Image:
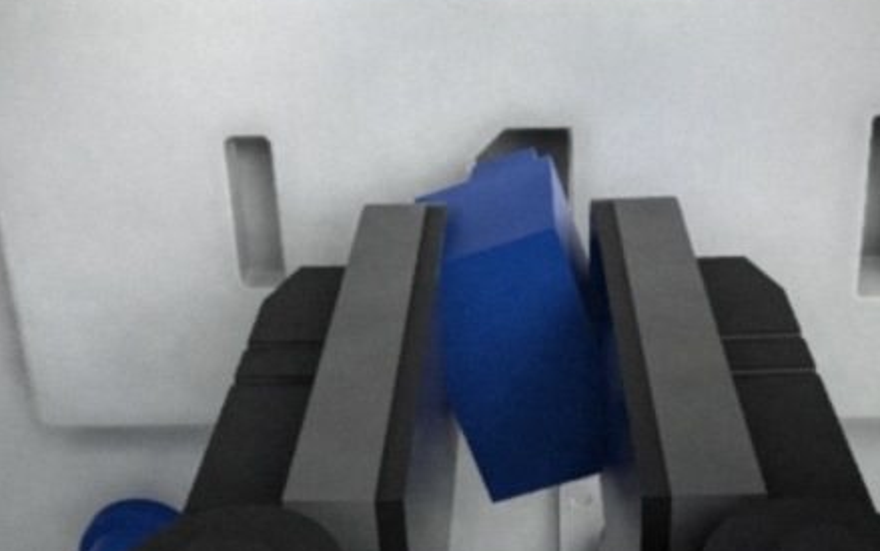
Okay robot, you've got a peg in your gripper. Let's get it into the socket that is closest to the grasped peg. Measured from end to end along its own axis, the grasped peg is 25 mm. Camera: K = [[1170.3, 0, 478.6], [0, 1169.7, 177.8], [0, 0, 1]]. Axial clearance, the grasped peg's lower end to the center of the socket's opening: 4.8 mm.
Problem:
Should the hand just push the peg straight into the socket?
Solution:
Yes. It's lined up and straight, so slide it straight in.
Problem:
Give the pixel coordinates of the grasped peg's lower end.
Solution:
(521, 236)
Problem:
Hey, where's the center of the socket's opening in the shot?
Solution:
(521, 217)
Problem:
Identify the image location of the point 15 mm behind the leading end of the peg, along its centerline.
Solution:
(522, 308)
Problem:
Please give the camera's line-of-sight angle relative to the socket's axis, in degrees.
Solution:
24
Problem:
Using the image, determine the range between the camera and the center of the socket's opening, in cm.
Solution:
11.7 cm
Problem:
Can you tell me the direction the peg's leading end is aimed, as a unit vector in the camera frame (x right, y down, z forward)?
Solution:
[0.03, -0.36, 0.93]
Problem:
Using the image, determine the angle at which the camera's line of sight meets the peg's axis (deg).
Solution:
24
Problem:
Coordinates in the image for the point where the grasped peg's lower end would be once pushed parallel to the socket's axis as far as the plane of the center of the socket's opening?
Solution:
(522, 216)
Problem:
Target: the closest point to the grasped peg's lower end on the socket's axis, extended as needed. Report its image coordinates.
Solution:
(520, 237)
